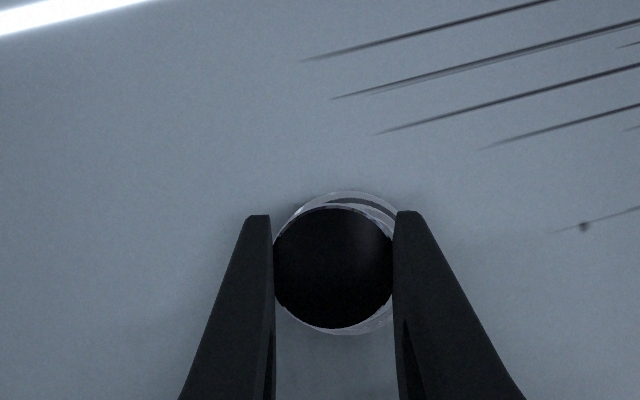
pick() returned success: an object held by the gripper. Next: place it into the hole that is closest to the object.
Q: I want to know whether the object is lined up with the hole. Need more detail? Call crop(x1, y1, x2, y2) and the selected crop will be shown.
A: crop(130, 110, 420, 400)
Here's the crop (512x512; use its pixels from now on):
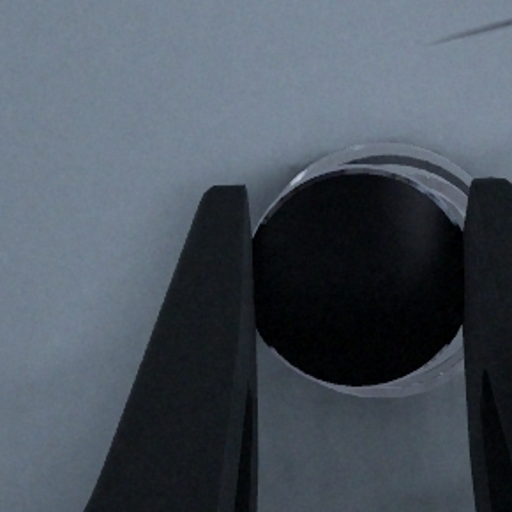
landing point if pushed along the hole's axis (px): [323, 216]
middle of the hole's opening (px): [393, 287]

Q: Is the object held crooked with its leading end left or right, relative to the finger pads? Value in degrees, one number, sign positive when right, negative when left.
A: 0
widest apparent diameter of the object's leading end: 223 px
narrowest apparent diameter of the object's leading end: 215 px

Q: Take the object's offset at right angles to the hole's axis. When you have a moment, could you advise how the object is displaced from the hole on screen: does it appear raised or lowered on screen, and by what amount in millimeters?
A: Raised, 8.2 mm
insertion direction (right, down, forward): [-0.13, -0.17, 0.98]

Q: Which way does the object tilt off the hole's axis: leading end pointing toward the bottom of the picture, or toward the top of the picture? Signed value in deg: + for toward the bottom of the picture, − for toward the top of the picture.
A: 0
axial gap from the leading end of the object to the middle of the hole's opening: 23.9 mm
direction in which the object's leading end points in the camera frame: [-0.02, -0.18, 0.98]

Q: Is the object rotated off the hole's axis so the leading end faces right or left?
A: right
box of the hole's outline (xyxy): [292, 188, 492, 384]
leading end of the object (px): [357, 271]
